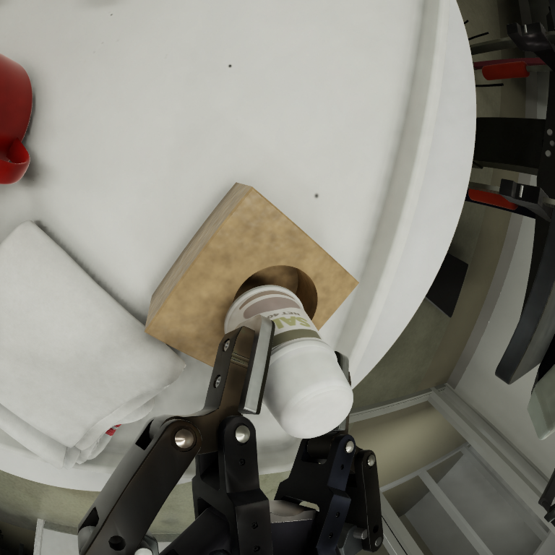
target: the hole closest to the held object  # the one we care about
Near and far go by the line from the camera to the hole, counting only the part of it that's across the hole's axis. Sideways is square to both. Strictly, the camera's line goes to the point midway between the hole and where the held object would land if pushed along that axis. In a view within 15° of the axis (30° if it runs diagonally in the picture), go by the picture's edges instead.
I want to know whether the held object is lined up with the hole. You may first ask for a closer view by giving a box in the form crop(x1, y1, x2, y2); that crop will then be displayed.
crop(140, 210, 370, 440)
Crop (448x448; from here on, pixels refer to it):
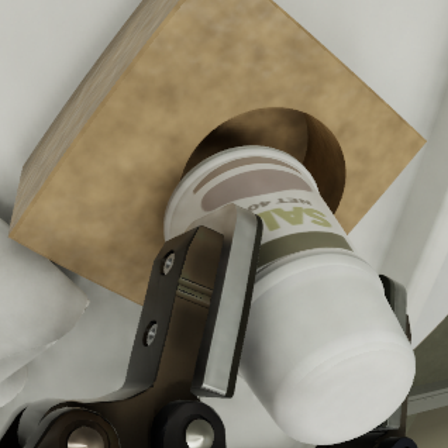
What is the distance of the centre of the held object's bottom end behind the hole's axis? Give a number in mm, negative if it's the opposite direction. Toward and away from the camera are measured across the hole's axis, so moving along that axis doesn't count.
3.7
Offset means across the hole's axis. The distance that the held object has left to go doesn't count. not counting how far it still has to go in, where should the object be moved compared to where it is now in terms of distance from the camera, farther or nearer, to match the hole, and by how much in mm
nearer, 3.7 mm
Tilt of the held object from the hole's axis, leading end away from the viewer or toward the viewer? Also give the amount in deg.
Away, 1°
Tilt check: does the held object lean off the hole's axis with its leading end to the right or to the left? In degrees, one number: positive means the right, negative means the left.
-1
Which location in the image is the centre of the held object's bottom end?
(243, 219)
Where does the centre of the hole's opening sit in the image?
(265, 190)
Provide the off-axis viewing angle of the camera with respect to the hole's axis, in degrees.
33°
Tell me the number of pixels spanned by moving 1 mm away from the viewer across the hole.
3.0
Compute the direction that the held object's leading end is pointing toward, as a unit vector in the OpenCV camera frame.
[-0.32, -0.34, 0.88]
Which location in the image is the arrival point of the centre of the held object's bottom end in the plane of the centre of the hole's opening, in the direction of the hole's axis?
(241, 217)
